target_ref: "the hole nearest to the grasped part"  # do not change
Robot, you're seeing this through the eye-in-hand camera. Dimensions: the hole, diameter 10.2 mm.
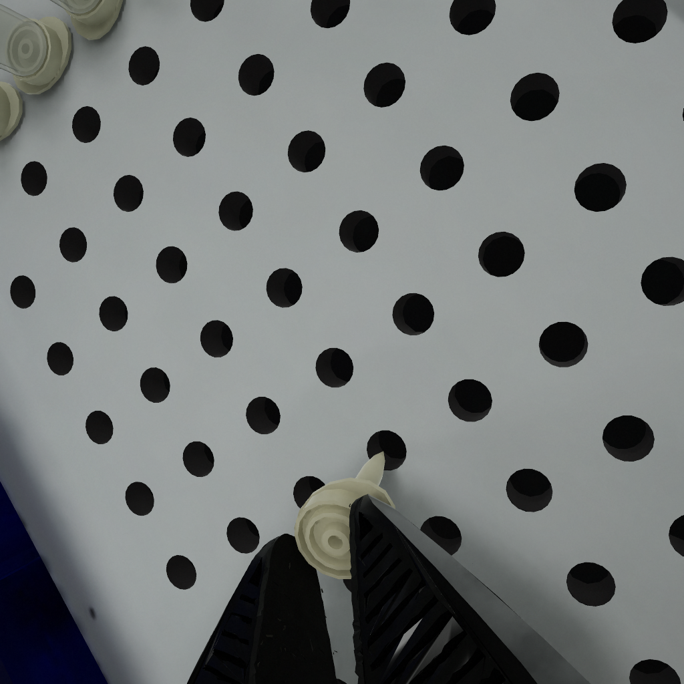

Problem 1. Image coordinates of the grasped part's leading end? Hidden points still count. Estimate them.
[383, 451]
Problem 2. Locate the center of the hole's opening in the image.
[386, 450]
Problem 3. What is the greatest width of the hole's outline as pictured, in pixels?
42
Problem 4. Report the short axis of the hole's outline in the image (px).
38
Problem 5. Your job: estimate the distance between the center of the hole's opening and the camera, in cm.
14.8 cm
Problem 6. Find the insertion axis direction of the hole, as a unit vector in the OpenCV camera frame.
[0.33, -0.08, 0.94]
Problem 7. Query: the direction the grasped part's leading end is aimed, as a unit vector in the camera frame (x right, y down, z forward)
[0.30, -0.27, 0.92]
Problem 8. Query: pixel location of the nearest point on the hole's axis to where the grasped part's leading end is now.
[384, 451]
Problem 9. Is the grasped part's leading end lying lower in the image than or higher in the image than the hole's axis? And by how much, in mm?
0.1 mm higher
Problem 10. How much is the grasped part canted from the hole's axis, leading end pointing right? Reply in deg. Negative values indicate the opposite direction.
-1
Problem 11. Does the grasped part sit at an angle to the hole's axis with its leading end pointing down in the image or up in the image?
up
